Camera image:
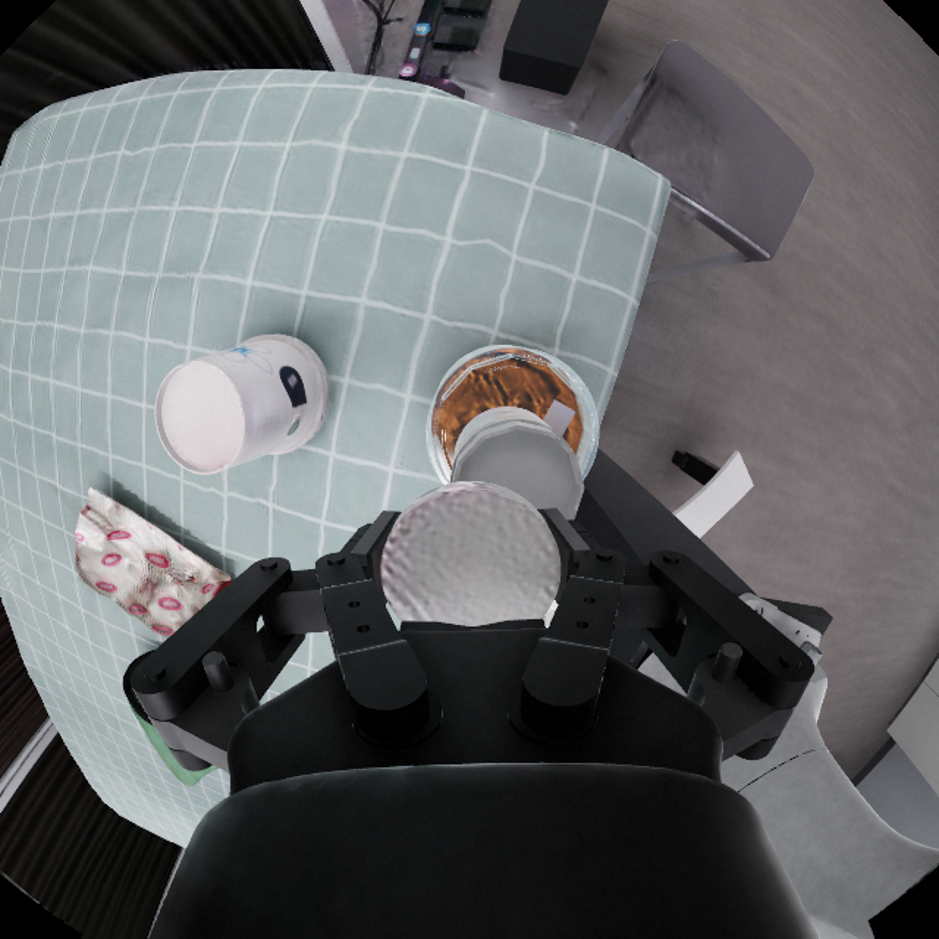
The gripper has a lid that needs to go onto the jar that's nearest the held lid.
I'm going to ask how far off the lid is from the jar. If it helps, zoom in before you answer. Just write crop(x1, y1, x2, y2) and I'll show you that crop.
crop(330, 370, 690, 730)
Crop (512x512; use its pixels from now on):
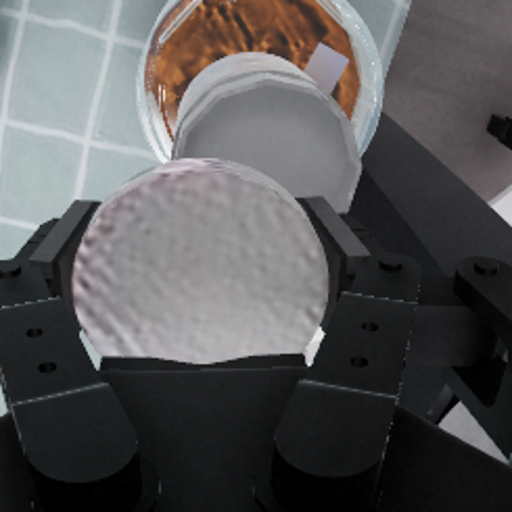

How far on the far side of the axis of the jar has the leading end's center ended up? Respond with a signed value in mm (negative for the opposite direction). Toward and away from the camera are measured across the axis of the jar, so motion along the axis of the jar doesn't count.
11

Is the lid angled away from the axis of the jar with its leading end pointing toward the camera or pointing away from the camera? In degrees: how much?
Away, 4.7 deg

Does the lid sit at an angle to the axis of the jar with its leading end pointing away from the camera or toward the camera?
Away
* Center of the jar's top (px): (268, 173)
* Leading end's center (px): (200, 274)
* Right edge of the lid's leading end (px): (319, 251)
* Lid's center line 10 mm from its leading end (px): (200, 294)
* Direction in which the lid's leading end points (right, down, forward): [-0.01, -0.22, 0.97]
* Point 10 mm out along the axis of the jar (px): (274, 188)
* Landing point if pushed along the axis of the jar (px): (197, 228)
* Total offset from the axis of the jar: 23 mm
